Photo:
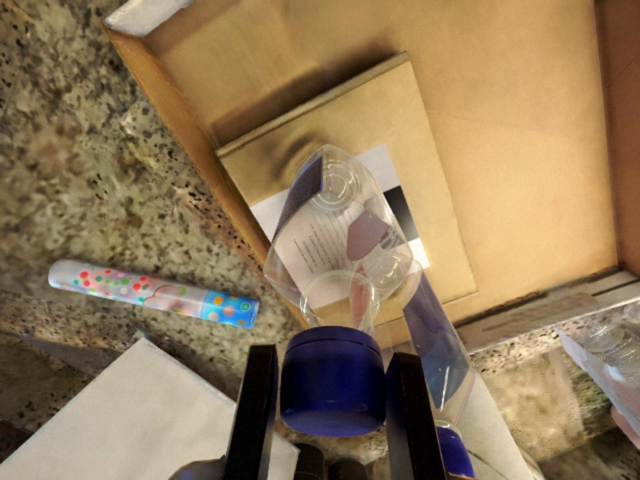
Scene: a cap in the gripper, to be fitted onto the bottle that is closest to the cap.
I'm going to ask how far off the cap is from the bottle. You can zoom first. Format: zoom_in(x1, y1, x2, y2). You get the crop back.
zoom_in(200, 260, 420, 480)
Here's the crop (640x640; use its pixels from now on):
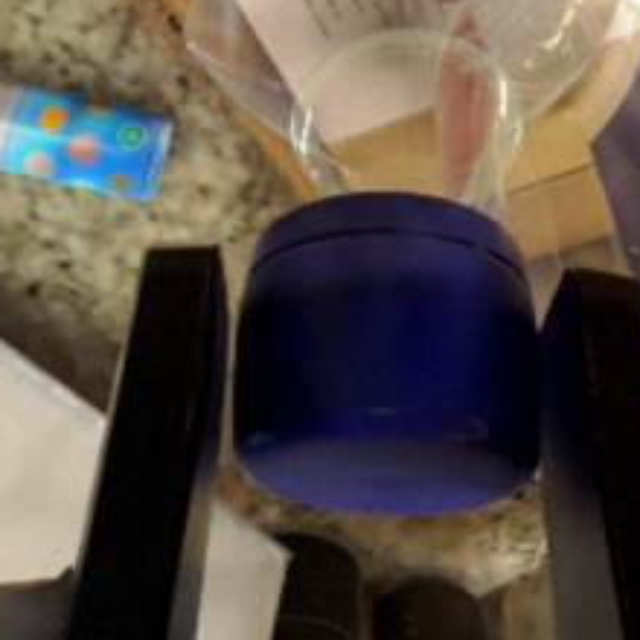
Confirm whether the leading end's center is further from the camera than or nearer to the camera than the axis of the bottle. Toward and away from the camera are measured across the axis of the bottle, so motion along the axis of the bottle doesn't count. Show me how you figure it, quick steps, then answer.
Leading end at [386, 257], bottle at [411, 230]
Gap along the axis ≈ 7.6 mm
Pushed straight on, it lands at [385, 208]
Its miss has a component of 22.3 px nearer to the camera
Scale that way ≈ 6.32 px/mm
Offset = 22.3 / 6.32 = 3.5 mm
Final answer: Nearer
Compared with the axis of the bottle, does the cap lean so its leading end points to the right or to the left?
Right
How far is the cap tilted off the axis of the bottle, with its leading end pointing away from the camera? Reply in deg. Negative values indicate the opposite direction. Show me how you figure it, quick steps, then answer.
If it were straight, the cap would be seen about 46° from end-on
It's seen about 64° from end-on
Its back end leans 64 - 46 = 18° further from the camera, so its leading end points nearer to the camera
Final answer: -18
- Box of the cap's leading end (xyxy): [252, 187, 523, 314]
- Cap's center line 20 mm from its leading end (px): [385, 458]
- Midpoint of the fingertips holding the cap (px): [393, 291]
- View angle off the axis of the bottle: 45°
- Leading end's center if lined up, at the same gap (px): [414, 280]
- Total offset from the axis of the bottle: 4.6 mm
